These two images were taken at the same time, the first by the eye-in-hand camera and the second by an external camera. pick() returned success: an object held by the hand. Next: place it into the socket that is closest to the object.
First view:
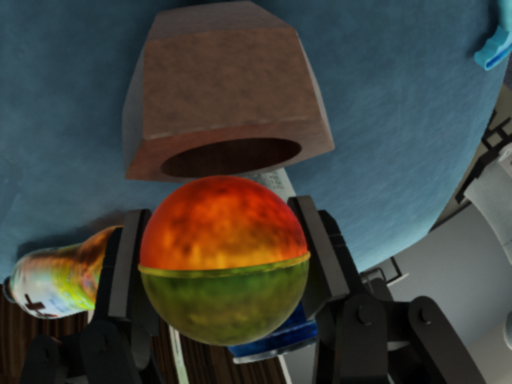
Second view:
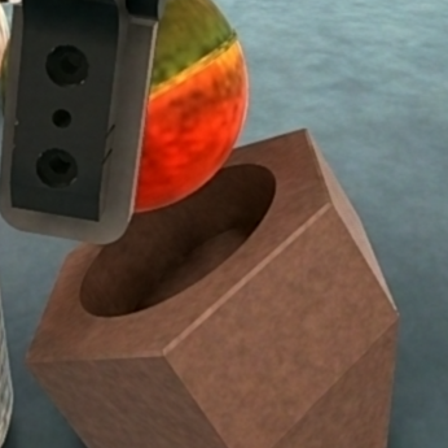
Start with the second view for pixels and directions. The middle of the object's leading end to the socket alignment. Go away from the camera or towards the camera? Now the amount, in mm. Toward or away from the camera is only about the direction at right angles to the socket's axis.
Towards, 3.5 mm

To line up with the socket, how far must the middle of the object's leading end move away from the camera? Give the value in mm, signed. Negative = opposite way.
-3.5

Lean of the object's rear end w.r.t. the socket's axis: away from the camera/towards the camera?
Away

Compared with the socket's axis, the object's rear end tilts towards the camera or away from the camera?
Away

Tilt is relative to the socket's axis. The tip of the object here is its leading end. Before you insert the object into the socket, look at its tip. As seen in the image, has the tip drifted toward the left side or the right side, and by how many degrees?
The left side, 5.4 degrees
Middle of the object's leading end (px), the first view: [218, 178]
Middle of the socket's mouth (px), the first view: [231, 162]
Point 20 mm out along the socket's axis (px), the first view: [241, 223]
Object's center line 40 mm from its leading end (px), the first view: [229, 310]
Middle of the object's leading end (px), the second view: [180, 192]
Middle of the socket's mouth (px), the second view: [176, 233]
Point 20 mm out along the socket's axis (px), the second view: [123, 152]
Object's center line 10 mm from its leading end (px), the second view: [158, 150]
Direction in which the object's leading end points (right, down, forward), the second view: [0.44, 0.88, 0.15]
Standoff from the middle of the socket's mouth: 5.2 mm
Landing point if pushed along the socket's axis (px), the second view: [193, 213]
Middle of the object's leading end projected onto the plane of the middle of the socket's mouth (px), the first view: [215, 161]
